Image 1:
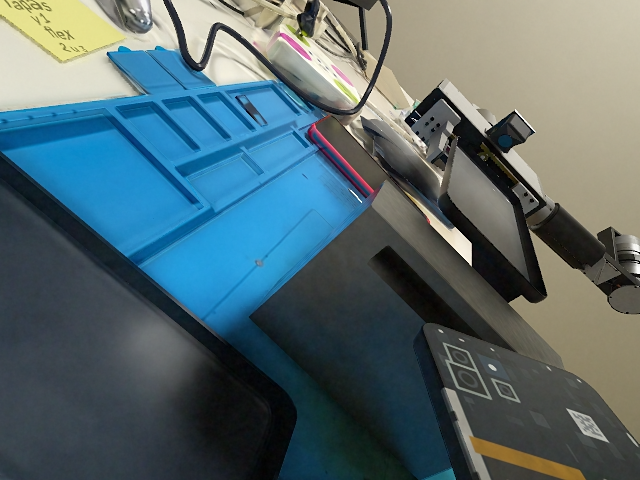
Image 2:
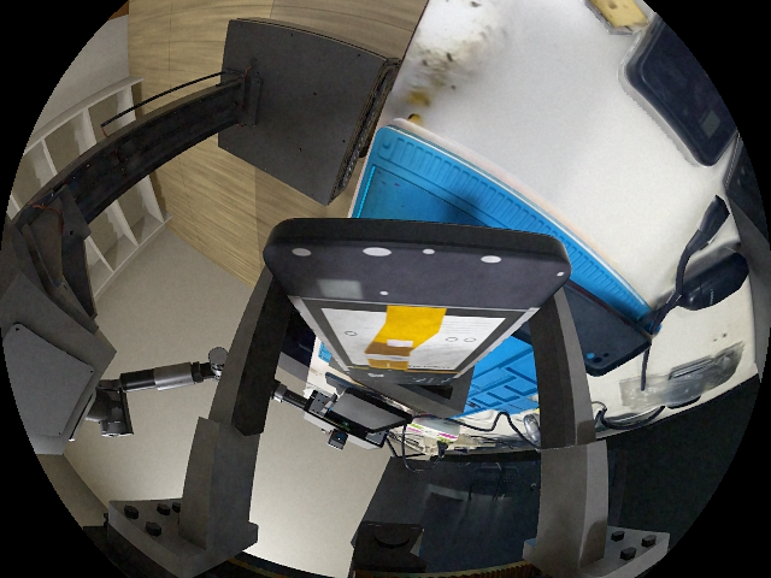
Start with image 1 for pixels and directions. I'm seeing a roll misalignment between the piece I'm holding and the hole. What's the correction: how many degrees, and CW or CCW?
19° CW
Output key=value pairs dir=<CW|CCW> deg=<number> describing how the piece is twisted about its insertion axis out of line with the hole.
dir=CCW deg=19
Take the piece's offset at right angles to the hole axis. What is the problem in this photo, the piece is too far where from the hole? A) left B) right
B
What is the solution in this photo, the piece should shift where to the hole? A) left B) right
A
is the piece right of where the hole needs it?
yes
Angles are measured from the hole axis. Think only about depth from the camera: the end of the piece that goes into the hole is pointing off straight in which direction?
Toward the camera
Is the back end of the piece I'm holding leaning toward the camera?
No.
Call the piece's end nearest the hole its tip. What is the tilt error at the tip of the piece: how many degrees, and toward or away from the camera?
4° toward the camera
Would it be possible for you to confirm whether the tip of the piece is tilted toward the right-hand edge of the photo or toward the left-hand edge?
It is tilted toward the left-hand edge.
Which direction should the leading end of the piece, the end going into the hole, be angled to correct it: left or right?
right
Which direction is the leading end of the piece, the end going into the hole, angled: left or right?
left
